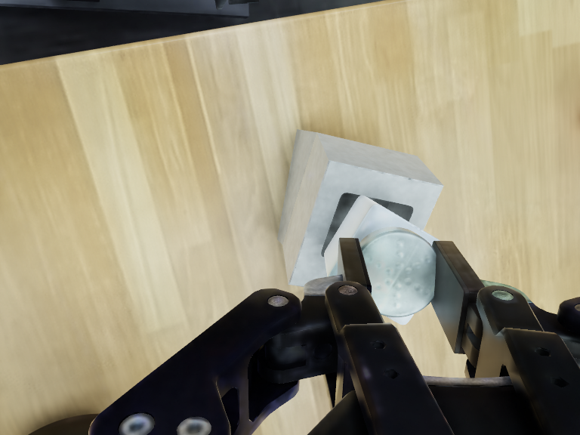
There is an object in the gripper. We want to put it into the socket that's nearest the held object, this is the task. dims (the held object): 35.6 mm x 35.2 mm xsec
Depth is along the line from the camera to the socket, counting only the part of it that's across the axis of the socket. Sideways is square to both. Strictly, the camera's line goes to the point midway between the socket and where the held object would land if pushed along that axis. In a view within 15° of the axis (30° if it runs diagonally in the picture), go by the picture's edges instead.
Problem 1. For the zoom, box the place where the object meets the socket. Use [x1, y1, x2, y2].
[260, 140, 550, 430]
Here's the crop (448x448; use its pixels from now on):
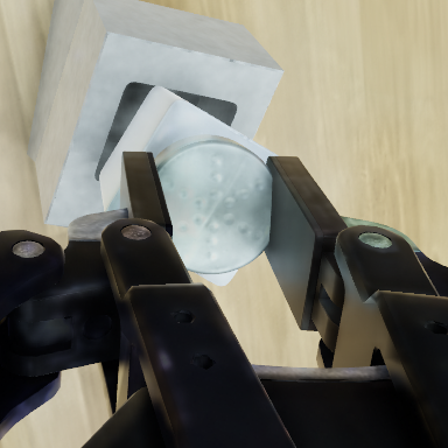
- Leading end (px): (174, 159)
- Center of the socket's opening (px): (164, 142)
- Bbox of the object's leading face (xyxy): [95, 82, 253, 235]
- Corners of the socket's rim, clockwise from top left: (127, 79), (240, 103), (198, 199), (92, 180)
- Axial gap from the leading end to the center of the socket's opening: 10 mm
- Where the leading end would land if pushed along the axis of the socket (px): (166, 142)
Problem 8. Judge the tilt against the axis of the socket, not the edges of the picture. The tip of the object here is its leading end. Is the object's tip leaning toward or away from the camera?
It's leaning away from the camera.
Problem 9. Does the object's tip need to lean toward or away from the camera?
It needs to lean toward the camera.
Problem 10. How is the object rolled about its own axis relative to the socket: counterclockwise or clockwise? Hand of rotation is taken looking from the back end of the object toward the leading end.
Clockwise
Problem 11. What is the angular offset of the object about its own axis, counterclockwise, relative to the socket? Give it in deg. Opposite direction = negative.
-16
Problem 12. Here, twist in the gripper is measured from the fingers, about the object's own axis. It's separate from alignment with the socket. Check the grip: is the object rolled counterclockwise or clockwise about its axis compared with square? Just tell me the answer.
Clockwise
